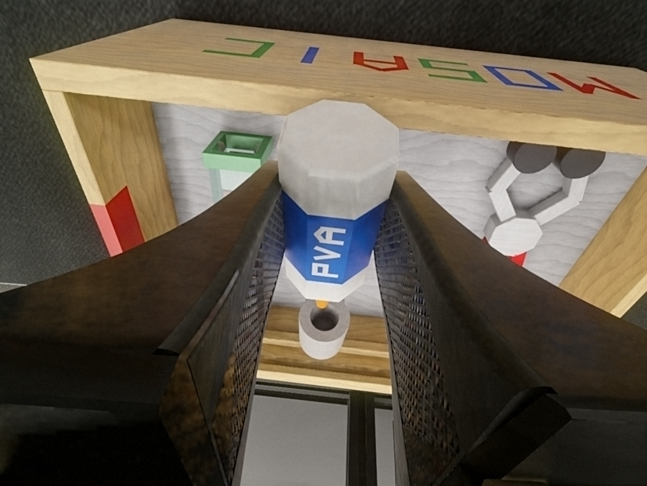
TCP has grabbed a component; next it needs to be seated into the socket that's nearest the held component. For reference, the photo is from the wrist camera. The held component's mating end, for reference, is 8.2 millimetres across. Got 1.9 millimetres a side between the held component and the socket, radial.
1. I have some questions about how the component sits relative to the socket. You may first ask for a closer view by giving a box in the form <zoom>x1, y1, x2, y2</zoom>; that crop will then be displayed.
<zoom>270, 250, 370, 350</zoom>
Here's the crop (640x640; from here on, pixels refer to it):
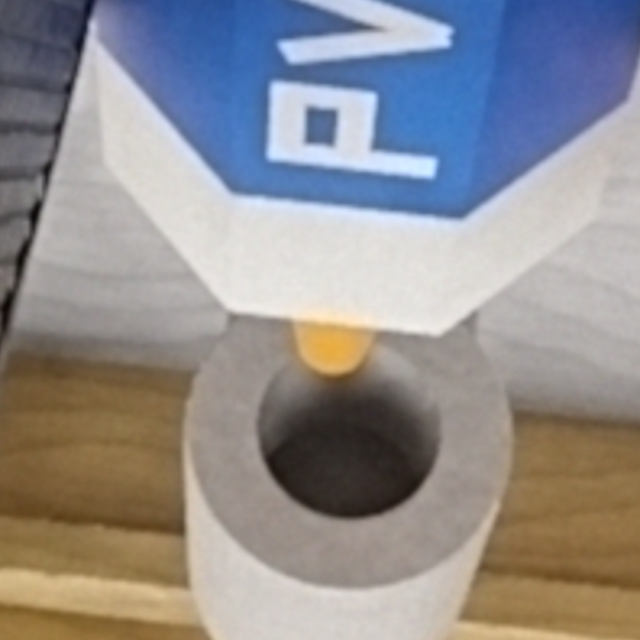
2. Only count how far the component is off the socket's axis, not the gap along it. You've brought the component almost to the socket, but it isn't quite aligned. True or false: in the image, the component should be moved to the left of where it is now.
False
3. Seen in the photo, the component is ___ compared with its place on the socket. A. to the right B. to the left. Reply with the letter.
B
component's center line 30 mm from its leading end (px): (362, 73)
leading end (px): (333, 342)
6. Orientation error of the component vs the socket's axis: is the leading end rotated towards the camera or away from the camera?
towards
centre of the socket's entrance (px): (349, 428)
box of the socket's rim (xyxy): [256, 339, 442, 520]
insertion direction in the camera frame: [-0.05, 0.52, 0.86]
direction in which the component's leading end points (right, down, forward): [-0.05, 0.58, 0.81]
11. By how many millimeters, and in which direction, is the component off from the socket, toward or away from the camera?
1.0 mm away from the camera
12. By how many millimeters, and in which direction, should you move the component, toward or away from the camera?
1.0 mm toward the camera
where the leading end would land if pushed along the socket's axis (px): (324, 409)
